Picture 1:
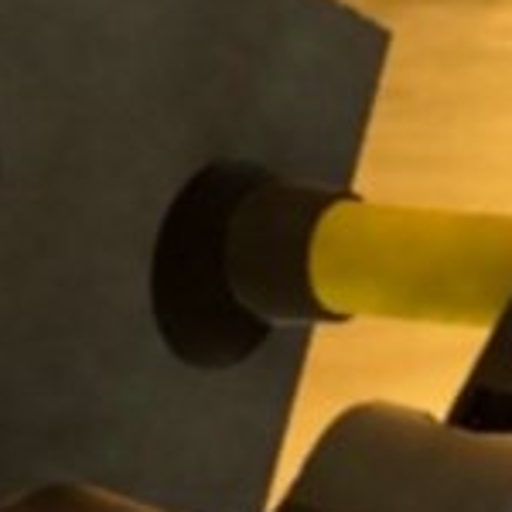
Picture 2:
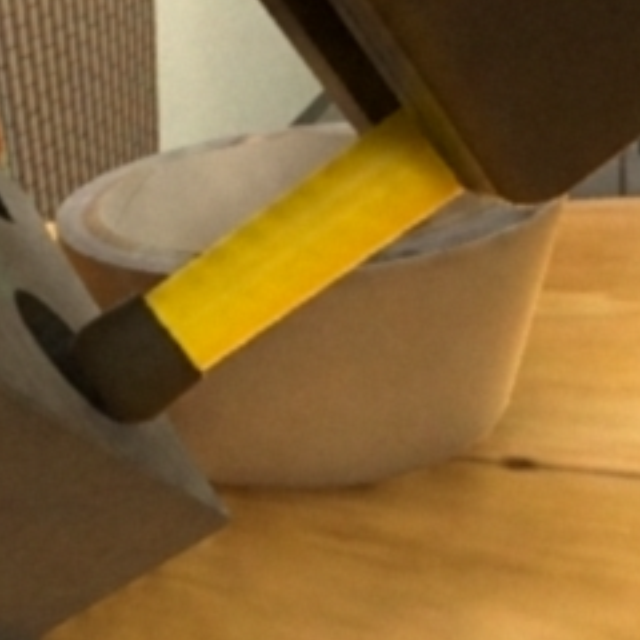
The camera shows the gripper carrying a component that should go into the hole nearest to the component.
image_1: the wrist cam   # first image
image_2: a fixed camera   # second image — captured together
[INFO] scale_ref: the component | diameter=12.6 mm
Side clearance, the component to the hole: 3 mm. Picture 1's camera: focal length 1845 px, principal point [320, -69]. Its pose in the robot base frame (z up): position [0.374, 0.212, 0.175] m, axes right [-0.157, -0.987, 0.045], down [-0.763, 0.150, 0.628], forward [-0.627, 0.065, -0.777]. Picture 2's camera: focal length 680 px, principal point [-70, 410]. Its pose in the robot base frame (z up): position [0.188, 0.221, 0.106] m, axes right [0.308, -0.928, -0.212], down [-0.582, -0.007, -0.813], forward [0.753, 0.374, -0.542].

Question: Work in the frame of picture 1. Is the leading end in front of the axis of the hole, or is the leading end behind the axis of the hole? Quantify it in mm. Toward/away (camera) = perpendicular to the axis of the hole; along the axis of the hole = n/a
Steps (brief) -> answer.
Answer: Picture 1: leading end at [265, 249], hole at [226, 263]
Picture 2: leading end at [101, 384], hole at [71, 354]
Let g be the gap along the axis, d the offset away from picture 1's camera, and s the offset downward in picture 1
s ≈ -1.9 mm
In picture 1 it looks 3.2 mm out along the axis: 0.75 g + 0.66 d = 3.2
In picture 2 it looks 0.4 mm out along the axis: 0.98 g - 0.12 d - 0.18 s = 0.4
Solving: g = 0.6 mm, d = 4.2 mm
Final answer: Behind, 4.2 mm
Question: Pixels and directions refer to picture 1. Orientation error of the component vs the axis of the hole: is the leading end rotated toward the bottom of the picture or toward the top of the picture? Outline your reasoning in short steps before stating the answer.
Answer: Leading end at [265, 249]
20 mm back along its center line: [450, 266]
If it were straight, that would be at [449, 286]
The difference has a component of 20.5 px toward the top of the picture
At about 12.37 px/mm, that's 20.5 / 12.37 = 1.7 mm
Its back end leans asin(1.7 / 20) = 5° that way, so its leading end points toward the bottom of the picture
Final answer: Down
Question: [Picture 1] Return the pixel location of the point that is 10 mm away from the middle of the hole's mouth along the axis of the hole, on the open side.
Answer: [314, 282]
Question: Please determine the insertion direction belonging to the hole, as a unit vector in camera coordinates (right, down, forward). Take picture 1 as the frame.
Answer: [-0.77, -0.04, 0.64]
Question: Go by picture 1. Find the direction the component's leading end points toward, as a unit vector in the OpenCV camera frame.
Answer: [-0.78, 0.04, 0.63]
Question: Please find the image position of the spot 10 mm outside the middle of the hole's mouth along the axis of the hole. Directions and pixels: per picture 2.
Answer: [147, 294]
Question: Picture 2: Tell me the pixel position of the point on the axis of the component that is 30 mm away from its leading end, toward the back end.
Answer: [369, 193]
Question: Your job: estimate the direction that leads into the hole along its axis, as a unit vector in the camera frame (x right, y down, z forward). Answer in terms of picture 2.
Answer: [-0.69, 0.59, 0.41]
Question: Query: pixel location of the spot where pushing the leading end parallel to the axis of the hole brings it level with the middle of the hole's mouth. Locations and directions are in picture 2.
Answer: [96, 388]
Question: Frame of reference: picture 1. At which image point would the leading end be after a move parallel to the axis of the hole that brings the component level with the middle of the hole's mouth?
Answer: [261, 248]
